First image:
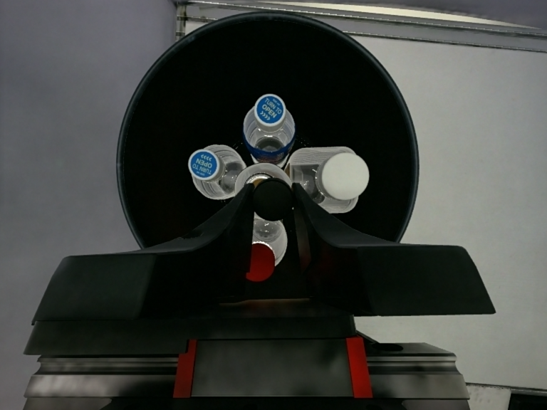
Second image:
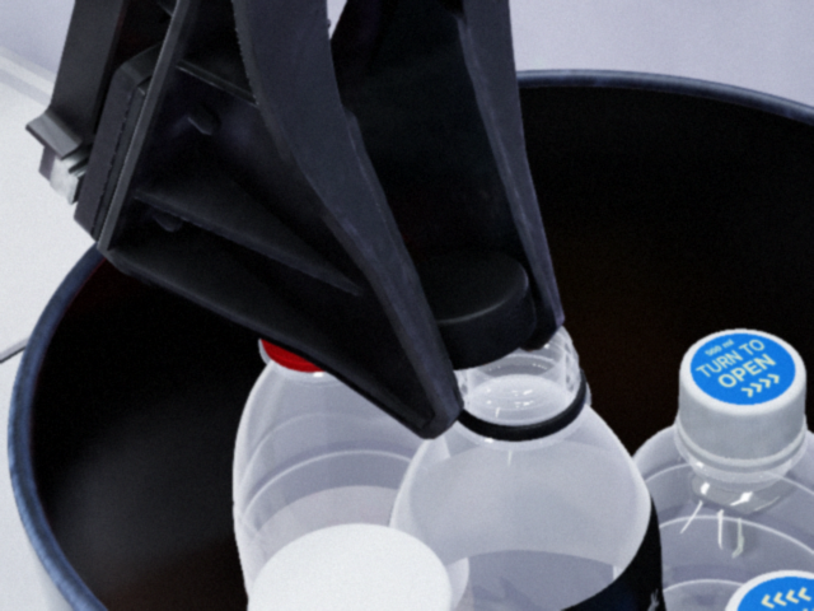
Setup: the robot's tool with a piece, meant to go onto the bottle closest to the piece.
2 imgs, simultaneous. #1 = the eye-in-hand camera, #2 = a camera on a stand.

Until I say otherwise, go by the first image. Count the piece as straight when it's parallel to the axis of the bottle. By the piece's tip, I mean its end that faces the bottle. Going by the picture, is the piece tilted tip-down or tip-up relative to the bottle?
tip-up
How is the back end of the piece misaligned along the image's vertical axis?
Tilted down
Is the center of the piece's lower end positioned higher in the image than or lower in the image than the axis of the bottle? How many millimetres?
5 mm lower
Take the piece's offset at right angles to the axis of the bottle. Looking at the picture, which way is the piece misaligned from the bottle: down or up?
Down
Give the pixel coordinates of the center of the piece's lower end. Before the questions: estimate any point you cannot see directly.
(272,197)
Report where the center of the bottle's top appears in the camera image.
(259,191)
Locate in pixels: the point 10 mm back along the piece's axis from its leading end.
(272,201)
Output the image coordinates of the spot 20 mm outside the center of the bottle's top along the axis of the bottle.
(257,191)
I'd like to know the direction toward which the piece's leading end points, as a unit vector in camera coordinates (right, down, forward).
[0.02, -0.26, 0.96]
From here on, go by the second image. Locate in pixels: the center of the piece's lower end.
(466,331)
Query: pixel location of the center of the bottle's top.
(514,345)
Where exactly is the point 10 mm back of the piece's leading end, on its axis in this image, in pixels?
(456,290)
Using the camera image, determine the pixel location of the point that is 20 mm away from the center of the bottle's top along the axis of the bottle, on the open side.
(511,272)
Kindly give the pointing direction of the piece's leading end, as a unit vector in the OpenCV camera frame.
[0.21, 0.85, 0.49]
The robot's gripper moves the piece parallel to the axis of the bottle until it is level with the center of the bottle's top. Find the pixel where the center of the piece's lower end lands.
(468,363)
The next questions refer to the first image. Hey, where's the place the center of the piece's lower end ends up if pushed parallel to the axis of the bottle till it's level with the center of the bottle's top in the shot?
(273,197)
